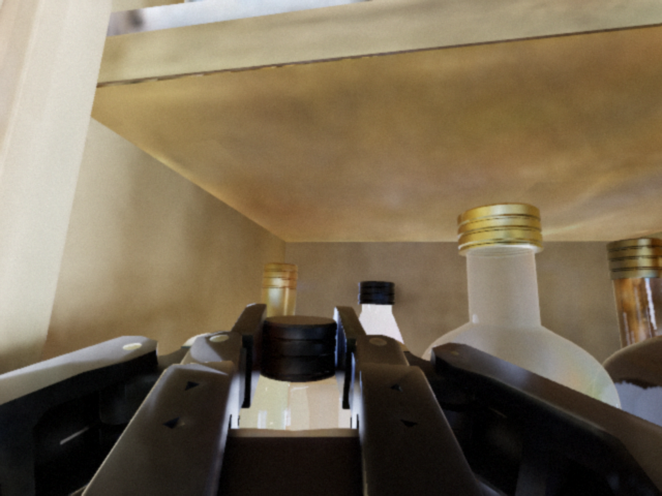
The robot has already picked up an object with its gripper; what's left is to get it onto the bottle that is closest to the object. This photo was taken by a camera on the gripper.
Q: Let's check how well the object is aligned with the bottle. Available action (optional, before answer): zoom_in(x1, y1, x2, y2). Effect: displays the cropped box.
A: zoom_in(170, 240, 400, 470)
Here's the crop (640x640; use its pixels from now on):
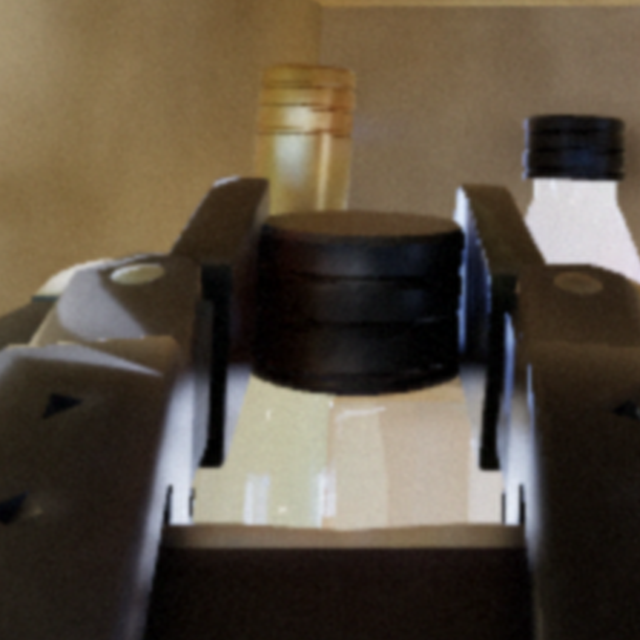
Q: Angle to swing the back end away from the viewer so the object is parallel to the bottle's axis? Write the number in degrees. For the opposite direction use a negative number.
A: +4
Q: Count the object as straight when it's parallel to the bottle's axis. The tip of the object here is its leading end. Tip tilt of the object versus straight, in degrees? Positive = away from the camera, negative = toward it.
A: +4°
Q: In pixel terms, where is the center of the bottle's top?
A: (421, 405)
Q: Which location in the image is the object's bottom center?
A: (356, 362)
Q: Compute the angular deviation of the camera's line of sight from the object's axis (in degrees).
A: 74°
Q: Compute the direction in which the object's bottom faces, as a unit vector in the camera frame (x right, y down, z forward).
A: [-0.04, 0.99, -0.11]
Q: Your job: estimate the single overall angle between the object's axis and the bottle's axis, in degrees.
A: 4°
